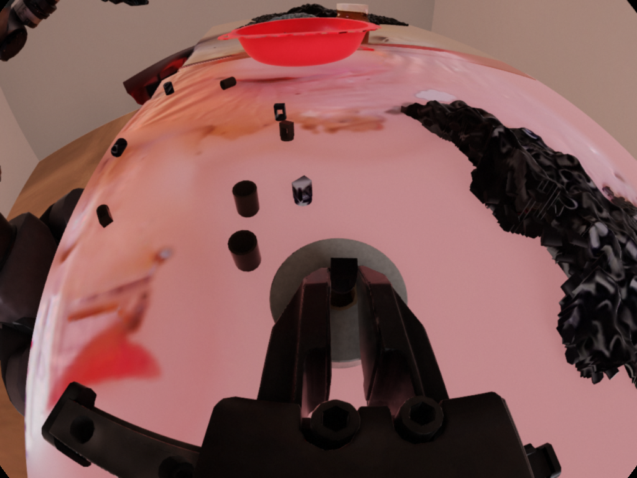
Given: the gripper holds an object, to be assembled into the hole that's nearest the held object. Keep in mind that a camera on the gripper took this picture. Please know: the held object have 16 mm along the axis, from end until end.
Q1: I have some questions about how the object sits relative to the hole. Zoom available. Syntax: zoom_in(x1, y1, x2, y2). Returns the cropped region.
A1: zoom_in(300, 240, 400, 340)
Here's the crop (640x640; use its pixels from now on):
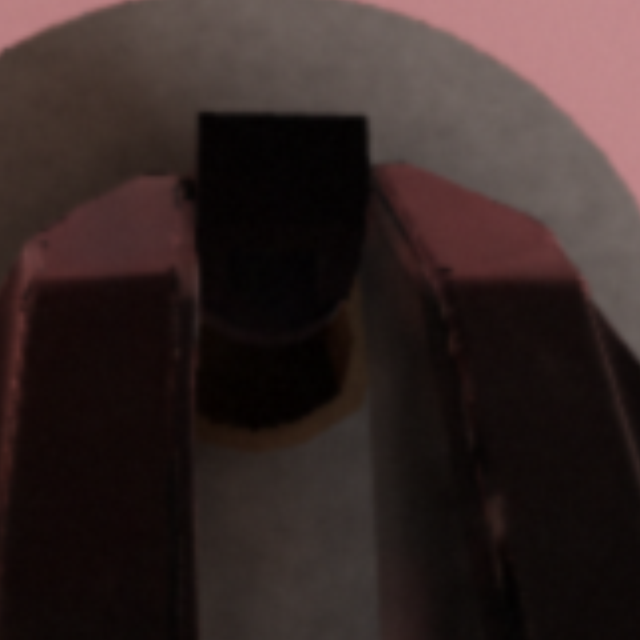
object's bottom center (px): (266, 265)
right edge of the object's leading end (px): (353, 275)
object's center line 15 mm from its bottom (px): (282, 175)
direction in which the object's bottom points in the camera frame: [0.02, 0.49, 0.87]
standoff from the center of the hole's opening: 6 mm
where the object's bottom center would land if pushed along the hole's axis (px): (261, 309)
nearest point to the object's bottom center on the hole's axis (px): (257, 294)

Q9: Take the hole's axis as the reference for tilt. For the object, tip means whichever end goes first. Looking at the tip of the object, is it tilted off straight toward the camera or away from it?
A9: Away

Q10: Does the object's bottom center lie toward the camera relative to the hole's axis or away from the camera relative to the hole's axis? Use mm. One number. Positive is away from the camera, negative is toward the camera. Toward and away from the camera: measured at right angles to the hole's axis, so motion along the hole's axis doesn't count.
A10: +2

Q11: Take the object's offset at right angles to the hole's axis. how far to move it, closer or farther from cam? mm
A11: closer, 2 mm
